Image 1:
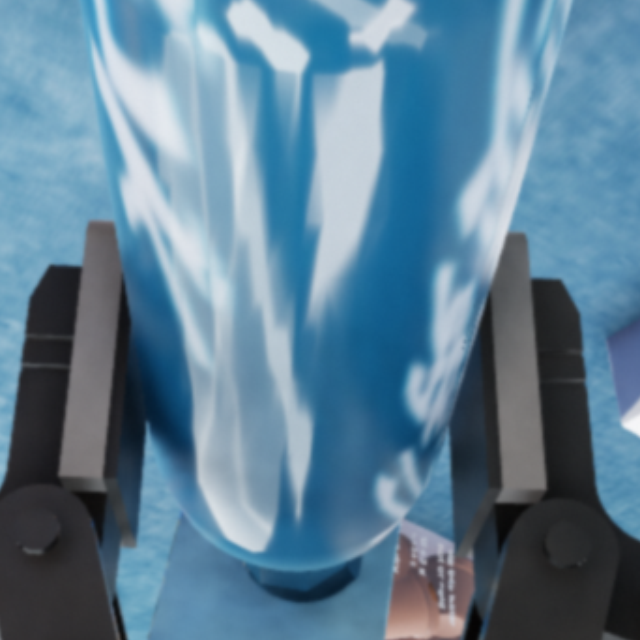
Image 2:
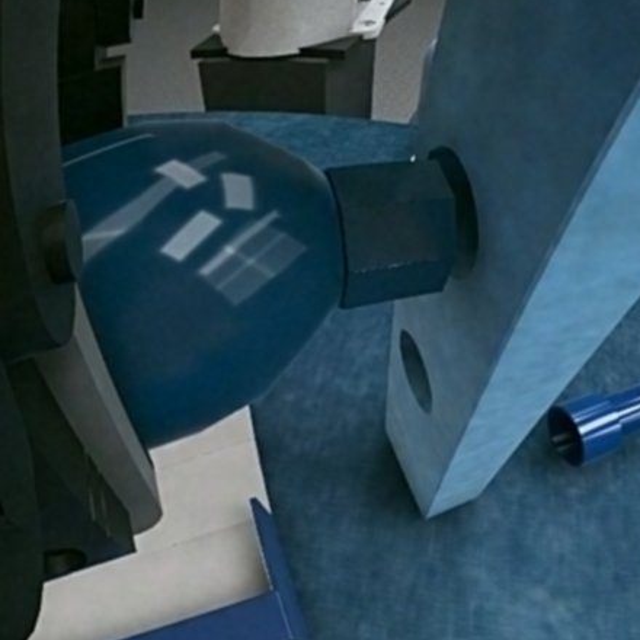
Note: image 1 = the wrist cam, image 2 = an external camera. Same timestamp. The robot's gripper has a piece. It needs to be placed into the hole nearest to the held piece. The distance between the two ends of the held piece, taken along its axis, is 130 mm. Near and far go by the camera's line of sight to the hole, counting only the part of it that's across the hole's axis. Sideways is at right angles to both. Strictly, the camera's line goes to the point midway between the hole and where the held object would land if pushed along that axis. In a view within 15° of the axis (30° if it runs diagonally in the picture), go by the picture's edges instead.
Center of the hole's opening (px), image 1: (303, 546)
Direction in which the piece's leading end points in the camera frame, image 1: [0.00, 0.41, 0.91]
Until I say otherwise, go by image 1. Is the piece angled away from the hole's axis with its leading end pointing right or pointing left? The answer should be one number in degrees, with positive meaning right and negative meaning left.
-1
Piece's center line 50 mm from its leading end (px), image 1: (303, 377)
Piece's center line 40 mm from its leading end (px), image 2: (163, 279)
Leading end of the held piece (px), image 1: (292, 536)
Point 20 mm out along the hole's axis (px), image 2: (323, 243)
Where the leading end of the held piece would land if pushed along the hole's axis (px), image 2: (452, 220)
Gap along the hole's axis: 4 mm
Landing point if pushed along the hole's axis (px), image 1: (292, 547)
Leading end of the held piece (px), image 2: (429, 225)
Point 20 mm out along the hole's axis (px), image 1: (307, 483)
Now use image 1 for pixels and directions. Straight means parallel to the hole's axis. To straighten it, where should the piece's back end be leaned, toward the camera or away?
It should be leaned away from the camera.
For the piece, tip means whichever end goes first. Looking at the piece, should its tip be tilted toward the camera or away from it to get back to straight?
toward
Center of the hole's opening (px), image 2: (447, 213)
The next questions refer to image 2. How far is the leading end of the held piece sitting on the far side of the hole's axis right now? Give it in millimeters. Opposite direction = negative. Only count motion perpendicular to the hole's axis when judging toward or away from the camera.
-2
